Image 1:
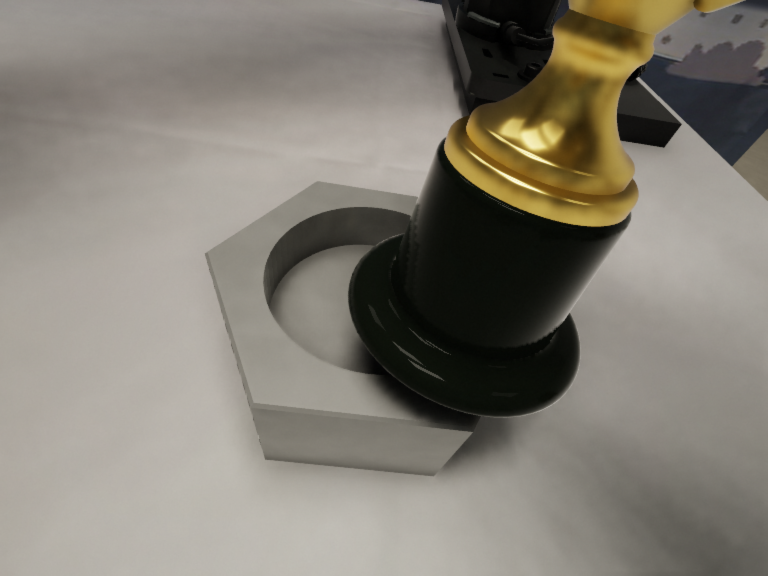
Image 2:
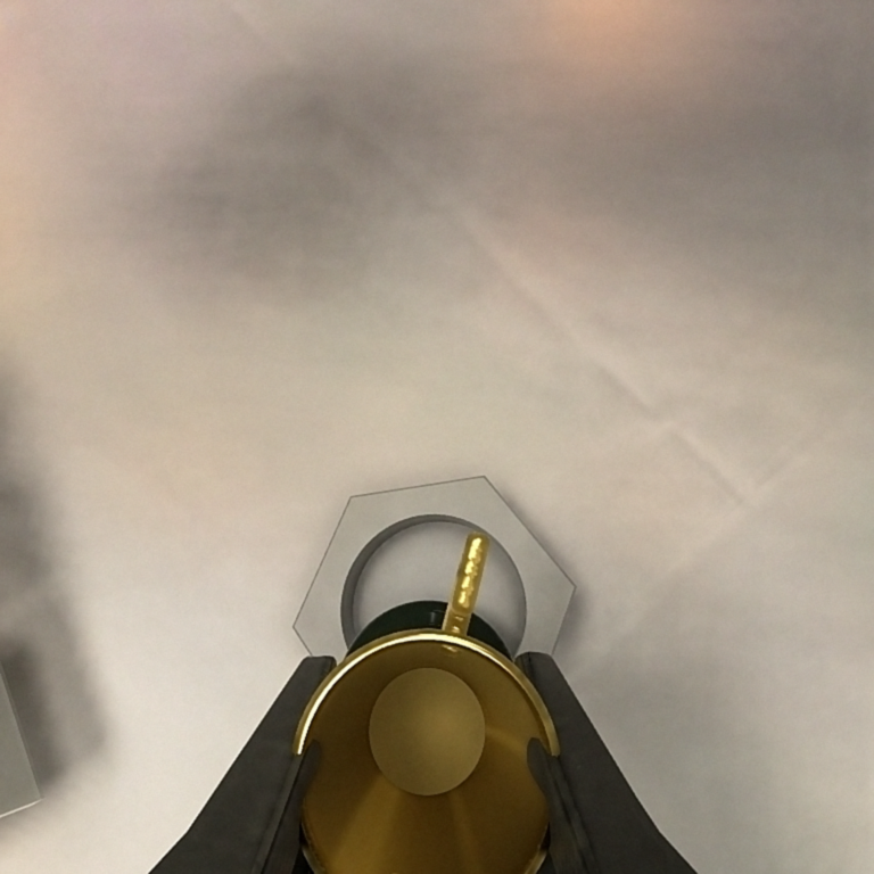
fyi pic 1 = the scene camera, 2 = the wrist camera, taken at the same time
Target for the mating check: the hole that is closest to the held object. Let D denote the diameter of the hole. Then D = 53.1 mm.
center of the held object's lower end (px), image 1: (463, 309)
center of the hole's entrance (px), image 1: (377, 275)
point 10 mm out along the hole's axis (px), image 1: (383, 246)
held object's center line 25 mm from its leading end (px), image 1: (516, 206)
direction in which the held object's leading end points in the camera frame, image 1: [-0.21, 0.71, 0.67]
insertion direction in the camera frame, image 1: [-0.15, 0.64, 0.75]
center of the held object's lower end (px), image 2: (428, 695)
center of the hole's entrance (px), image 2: (432, 607)
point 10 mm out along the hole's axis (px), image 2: (427, 606)
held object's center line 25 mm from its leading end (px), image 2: (427, 706)
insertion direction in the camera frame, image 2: [0.11, 0.28, 0.95]
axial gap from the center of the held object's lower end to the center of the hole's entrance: 8 mm
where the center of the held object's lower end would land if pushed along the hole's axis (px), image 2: (431, 692)
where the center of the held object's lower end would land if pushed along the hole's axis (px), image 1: (452, 331)

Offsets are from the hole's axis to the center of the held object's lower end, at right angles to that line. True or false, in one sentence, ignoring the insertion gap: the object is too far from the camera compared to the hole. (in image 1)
False, it is not too far from the camera.

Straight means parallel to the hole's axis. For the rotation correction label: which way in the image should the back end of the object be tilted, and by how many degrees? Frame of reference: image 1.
Left, 2°

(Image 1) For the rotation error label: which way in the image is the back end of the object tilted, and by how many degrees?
Right, 2°

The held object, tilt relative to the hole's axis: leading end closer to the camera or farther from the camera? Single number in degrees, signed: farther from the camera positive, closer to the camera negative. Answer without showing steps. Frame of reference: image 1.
-7
